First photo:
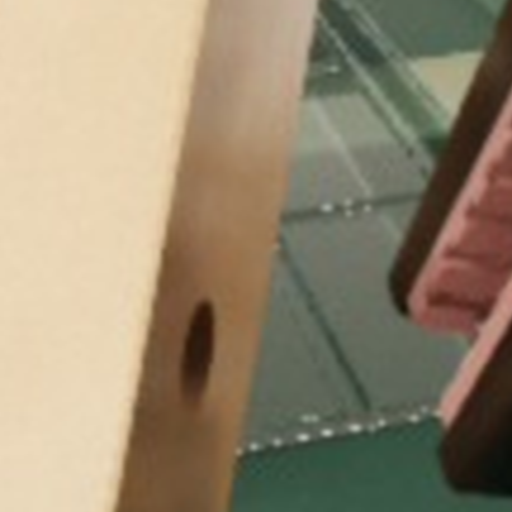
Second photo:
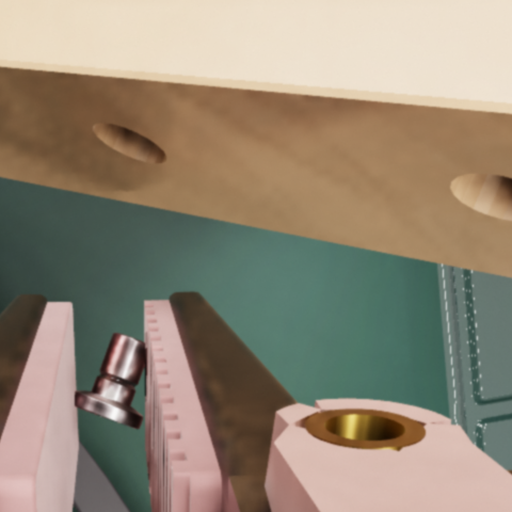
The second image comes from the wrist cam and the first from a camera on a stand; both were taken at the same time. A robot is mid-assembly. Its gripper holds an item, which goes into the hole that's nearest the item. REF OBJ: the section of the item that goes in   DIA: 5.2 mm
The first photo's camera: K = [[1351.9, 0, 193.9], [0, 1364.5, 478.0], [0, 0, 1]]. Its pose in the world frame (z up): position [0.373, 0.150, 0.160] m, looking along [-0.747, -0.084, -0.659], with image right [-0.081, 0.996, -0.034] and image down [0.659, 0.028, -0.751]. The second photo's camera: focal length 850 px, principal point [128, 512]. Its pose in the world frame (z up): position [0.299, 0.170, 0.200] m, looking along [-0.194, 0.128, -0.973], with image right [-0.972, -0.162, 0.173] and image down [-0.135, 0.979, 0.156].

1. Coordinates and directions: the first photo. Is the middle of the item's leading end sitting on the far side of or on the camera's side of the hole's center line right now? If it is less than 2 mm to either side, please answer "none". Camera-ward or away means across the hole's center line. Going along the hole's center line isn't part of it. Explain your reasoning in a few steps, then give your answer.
The first photo: leading end at [471, 345], hole at [198, 356]
The second photo: leading end at [132, 339], hole at [129, 143]
Let g be the gap along the axis, d the offset away from the first photo's camera, and s the offset downward in the first photo
s ≈ -4.1 mm
In the first photo it looks 22.1 mm out along the axis: 0.97 g + 0.25 d = 22.1
In the second photo it looks 8.9 mm across the axis (right is positive): 0.76 d - 0.65 s = 8.9
Solving: g = 20.7 mm, d = 8.2 mm
Answer: Far side
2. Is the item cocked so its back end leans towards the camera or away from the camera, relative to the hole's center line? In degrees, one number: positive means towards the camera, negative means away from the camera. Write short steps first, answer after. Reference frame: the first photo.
If it were straight, the item would be seen about 87° from end-on
It's seen about 88° from end-on
Its back end leans 88 - 87 = 1° away from the camera, so its leading end points towards the camera
Answer: -1
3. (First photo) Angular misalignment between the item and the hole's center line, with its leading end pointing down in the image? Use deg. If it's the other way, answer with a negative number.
0
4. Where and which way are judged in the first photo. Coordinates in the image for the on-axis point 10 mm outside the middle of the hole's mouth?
[319, 375]
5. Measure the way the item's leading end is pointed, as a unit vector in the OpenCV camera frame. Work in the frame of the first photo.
[-0.96, -0.17, 0.21]
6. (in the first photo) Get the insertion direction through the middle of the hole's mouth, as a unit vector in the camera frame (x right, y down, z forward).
[-0.96, -0.17, 0.24]
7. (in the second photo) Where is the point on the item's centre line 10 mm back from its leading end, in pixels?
[104, 415]
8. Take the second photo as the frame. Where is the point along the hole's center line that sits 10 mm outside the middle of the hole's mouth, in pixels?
[99, 224]
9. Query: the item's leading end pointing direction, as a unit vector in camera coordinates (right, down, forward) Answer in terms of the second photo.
[0.35, -0.93, -0.11]
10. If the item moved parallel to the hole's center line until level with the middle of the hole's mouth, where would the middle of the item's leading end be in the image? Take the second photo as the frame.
[194, 179]
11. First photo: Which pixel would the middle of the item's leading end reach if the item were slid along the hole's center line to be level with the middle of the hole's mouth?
[229, 310]
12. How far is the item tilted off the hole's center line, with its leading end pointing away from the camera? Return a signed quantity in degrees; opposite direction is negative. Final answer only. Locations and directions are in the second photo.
-2
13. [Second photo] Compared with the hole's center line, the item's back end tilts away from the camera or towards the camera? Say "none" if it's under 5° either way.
none
